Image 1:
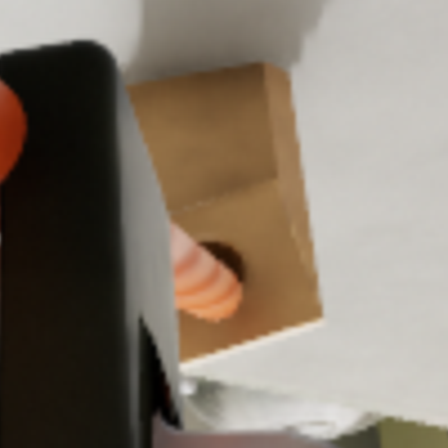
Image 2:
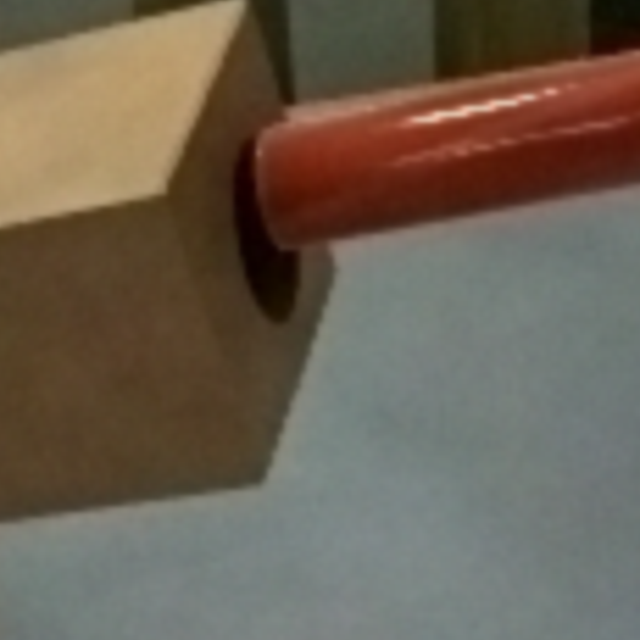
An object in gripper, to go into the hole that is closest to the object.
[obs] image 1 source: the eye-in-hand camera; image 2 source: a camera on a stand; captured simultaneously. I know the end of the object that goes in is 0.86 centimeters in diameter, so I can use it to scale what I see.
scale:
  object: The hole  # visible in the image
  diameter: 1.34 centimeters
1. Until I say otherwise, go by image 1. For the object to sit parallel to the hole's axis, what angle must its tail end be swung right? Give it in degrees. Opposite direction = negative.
1
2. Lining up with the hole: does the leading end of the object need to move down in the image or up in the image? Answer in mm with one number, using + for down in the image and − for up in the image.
-3.1
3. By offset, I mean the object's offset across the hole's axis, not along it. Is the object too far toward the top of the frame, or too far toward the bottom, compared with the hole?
Too far toward the bottom
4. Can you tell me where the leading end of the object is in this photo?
[214, 292]
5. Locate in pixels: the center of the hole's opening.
[202, 274]
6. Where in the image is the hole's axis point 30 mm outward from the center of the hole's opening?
[186, 261]
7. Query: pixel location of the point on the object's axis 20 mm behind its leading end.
[201, 285]
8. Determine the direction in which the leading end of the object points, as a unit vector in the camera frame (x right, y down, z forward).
[0.24, 0.10, 0.97]
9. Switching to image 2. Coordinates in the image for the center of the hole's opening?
[267, 231]
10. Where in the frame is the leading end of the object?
[273, 190]
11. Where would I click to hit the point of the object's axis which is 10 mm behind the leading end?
[414, 162]
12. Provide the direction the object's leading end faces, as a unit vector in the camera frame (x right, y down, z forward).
[-0.88, 0.08, 0.47]
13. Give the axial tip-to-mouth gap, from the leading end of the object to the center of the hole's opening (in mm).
1.8
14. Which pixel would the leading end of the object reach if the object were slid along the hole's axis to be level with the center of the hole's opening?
[249, 195]
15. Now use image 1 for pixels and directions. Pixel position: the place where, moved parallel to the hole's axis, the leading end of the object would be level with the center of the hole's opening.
[214, 293]
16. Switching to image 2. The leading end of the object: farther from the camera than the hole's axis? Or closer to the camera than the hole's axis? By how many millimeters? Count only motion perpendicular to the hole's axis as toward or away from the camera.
2.5 mm closer
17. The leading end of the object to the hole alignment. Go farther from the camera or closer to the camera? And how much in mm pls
2.5 mm farther
